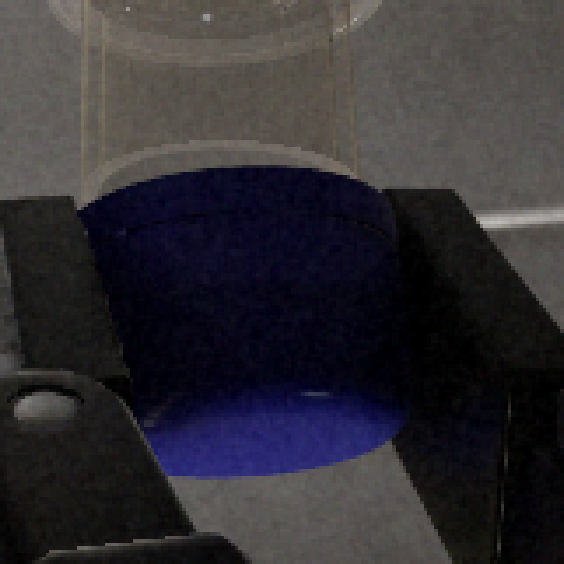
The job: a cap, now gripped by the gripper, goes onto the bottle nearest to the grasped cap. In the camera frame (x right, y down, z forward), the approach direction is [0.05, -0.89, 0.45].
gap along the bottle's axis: 2.5 mm
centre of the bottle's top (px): [219, 195]
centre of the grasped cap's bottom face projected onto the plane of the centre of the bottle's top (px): [223, 202]
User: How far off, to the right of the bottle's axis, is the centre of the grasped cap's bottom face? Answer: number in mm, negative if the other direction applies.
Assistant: 0.4
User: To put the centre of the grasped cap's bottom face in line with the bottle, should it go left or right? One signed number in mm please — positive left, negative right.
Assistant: 0.4
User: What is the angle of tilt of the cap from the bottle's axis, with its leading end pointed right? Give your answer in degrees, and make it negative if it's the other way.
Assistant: -4
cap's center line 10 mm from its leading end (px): [236, 334]
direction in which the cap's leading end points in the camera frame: [-0.03, -0.89, 0.46]
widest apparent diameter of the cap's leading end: 334 px
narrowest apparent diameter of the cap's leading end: 115 px
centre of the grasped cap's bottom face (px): [224, 227]
